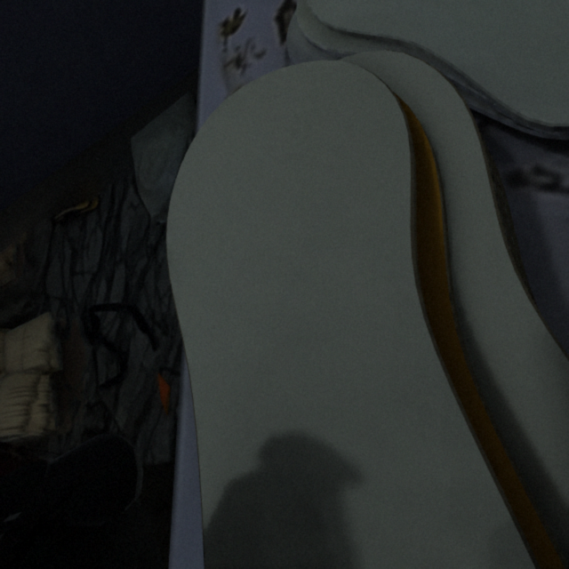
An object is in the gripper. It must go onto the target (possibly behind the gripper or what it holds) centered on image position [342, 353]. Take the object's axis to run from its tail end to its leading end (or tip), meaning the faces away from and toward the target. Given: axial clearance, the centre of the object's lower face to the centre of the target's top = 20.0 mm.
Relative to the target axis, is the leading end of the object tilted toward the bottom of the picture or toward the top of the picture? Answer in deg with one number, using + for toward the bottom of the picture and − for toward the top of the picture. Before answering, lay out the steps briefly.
Leading end at (295,316)
10 mm back along its center line: (278,296)
If it were straight, that would be at (272,305)
The difference has a component of 10.7 px toward the top of the picture
At about 4.48 px/mm, that's 10.7 / 4.48 = 2.4 mm
Its tail end leans asin(2.4 / 10) = 14° that way, so its leading end points toward the bottom of the picture
Answer: 14
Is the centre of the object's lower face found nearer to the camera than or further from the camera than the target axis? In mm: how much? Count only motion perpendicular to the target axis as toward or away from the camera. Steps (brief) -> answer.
Leading end at (295,316), target at (342,353)
Gap along the axis ≈ 20.0 mm
Pushed straight on, it lands at (333,336)
Its miss has a component of 15.2 px further from the camera
Scale that way ≈ 3.29 px/mm
Offset = 15.2 / 3.29 = 4.6 mm
Answer: Further, 4.6 mm
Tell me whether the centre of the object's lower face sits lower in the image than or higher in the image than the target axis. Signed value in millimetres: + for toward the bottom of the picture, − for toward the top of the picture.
-3.0
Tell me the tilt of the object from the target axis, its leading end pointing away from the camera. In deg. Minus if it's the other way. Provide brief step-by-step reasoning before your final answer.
Leading end at (295,316)
10 mm back along its center line: (278,296)
If it were straight, that would be at (272,305)
The difference has a component of 0.8 px nearer to the camera
At about 3.53 px/mm, that's 0.8 / 3.53 = 0.2 mm
Its tail end leans asin(0.2 / 10) = 1° that way, so its leading end points further from the camera
Answer: 1
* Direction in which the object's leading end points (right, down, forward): [0.39, 0.51, 0.76]
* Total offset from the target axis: 5.5 mm
